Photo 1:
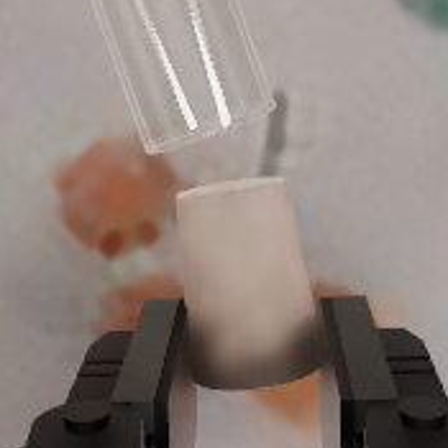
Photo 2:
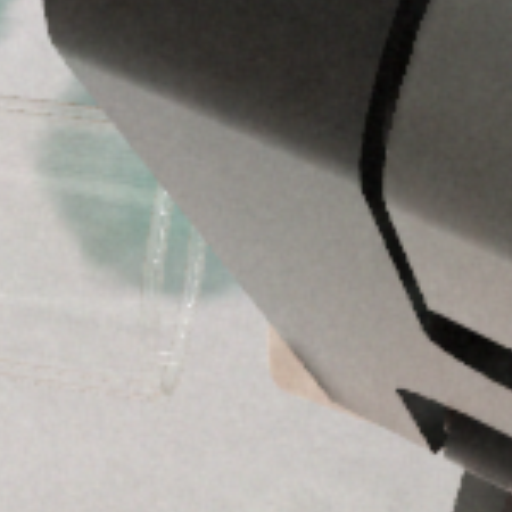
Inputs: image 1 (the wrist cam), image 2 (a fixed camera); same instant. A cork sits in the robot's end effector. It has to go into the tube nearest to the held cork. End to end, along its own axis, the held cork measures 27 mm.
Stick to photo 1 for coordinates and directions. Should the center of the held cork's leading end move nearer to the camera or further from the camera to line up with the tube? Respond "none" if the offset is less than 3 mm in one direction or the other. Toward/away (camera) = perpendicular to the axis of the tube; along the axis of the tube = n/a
none
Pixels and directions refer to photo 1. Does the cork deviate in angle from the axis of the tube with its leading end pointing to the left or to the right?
Right
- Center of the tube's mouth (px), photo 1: (211, 130)
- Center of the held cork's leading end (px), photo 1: (230, 185)
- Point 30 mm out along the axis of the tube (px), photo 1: (282, 325)
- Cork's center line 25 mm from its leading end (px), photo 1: (256, 356)
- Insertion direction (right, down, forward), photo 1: [-0.34, -0.94, -0.07]
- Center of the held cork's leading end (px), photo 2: (305, 272)
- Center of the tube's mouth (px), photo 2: (184, 260)
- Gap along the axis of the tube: 8.3 mm
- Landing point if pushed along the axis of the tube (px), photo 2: (184, 256)
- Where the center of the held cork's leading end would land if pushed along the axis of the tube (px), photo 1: (210, 131)
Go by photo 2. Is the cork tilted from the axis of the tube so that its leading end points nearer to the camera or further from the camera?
Further
